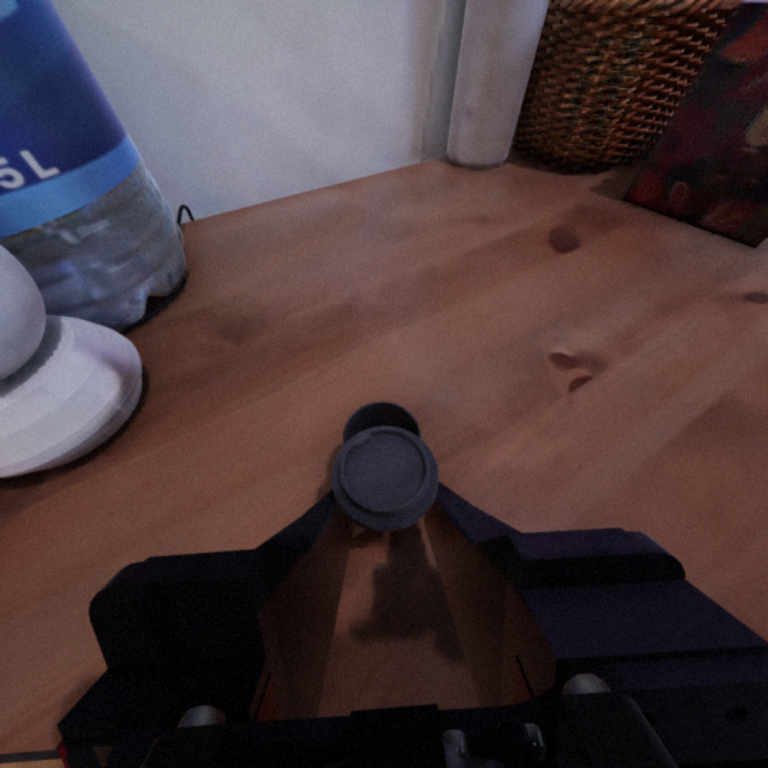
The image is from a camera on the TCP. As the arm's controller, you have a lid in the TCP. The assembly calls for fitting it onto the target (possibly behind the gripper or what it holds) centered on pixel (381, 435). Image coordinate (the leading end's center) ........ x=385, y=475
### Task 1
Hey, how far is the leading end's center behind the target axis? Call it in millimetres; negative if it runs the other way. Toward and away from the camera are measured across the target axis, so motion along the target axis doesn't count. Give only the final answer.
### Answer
-18

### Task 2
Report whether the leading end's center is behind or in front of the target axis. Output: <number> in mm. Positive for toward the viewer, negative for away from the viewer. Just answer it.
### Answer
18

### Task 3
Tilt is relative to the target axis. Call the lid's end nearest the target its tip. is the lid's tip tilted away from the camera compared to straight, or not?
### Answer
no

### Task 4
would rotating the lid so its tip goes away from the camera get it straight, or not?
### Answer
yes

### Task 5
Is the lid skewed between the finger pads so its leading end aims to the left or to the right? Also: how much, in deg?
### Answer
0°

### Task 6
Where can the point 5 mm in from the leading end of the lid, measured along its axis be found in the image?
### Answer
x=384, y=469

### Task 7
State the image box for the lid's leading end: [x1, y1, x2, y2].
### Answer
[332, 429, 438, 532]

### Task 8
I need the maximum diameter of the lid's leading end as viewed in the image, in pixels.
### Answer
106 px

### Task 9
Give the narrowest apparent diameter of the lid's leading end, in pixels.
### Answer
102 px

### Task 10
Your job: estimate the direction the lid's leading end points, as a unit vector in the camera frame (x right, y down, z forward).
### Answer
[0.03, 0.63, 0.77]

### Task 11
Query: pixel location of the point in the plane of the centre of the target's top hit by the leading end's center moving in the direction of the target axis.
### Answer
x=385, y=479
